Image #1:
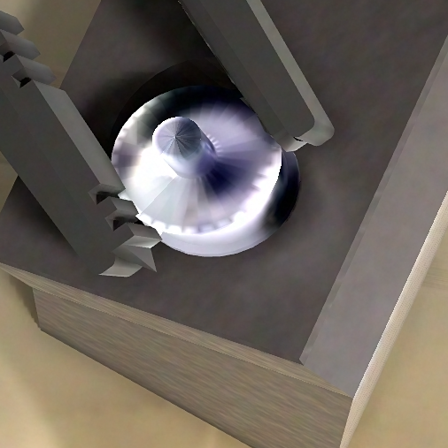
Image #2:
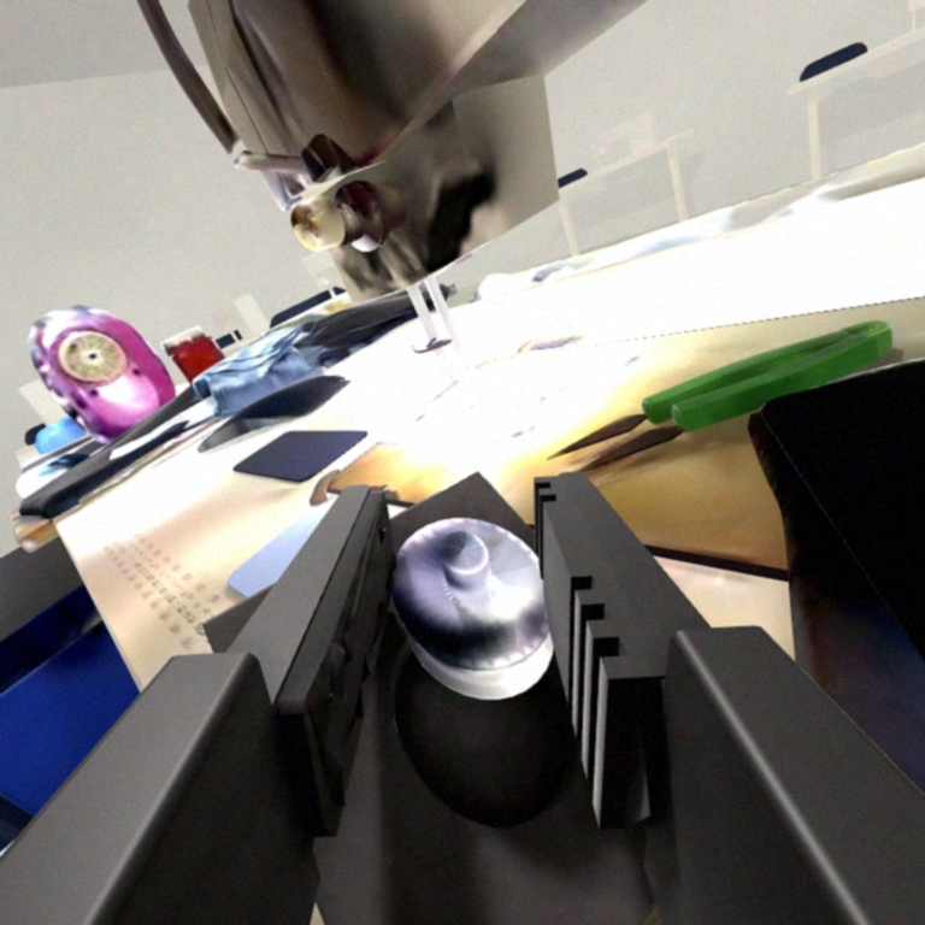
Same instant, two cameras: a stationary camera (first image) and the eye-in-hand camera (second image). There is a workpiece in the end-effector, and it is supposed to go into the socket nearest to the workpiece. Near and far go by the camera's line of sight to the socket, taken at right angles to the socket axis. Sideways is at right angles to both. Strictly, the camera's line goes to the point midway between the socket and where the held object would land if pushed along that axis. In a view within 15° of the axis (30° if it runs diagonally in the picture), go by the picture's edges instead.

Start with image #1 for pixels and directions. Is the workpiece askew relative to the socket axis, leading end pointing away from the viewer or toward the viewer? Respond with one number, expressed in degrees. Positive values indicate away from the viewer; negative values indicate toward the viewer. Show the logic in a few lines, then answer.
If it were straight, the workpiece would be seen about 43° from end-on
It's seen about 34° from end-on
Its back end leans 43 - 34 = 9° toward the viewer, so its leading end points away from the viewer
=> +9

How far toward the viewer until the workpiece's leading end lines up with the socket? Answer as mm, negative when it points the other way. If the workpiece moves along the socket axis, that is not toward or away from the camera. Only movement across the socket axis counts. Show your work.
Image #1: leading end at (216, 183), socket at (191, 140)
Image #2: leading end at (476, 618), socket at (486, 703)
Let g be the gap along the axis, d the offset away from image #1's camera, and s the offset downward in image #1
s ≈ 2.8 mm
In image #1 it looks -6.1 mm out along the axis: 0.69 g + 0.72 d = -6.1
In image #2 it looks 9.3 mm out along the axis: 0.22 g - 0.61 d + 0.76 s = 9.3
Solving: g = 2.5 mm, d = -10.9 mm
=> -10.9

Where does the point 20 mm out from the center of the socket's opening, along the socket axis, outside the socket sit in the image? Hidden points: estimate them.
(106, 77)

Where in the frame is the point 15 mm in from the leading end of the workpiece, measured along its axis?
(170, 138)

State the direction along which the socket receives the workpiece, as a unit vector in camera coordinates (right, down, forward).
[0.56, 0.35, 0.75]

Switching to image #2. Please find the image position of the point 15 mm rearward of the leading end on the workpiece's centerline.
(470, 563)

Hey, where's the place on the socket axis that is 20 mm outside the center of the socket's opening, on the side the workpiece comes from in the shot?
(505, 664)

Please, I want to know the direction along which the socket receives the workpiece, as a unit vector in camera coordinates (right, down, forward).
[-0.07, 0.61, 0.79]

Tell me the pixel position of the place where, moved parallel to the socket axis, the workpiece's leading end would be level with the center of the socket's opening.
(475, 623)

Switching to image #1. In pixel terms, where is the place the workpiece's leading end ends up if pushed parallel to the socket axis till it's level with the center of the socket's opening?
(226, 191)
